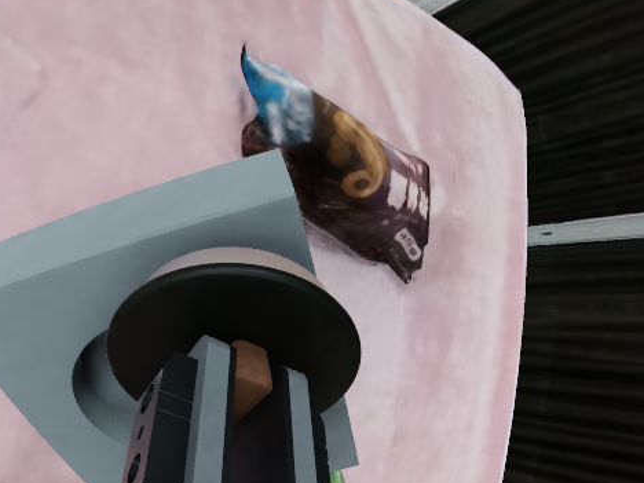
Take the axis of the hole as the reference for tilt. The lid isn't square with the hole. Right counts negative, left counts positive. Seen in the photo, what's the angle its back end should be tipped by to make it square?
-4°
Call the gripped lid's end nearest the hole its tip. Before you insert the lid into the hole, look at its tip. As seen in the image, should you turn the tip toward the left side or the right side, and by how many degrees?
The left side, 4 degrees
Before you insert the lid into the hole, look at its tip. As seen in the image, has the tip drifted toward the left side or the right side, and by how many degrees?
The right side, 4 degrees
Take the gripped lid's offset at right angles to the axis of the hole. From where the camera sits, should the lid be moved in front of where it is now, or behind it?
behind
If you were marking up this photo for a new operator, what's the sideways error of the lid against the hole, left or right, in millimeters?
Right, 16.3 mm
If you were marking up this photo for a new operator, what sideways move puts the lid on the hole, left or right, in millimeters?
Left, 16.3 mm
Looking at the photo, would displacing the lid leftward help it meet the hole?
Yes
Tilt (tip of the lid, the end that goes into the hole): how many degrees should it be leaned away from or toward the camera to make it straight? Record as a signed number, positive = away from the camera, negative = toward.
7°
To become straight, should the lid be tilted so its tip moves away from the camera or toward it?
It should be tilted so its tip moves away from the camera.
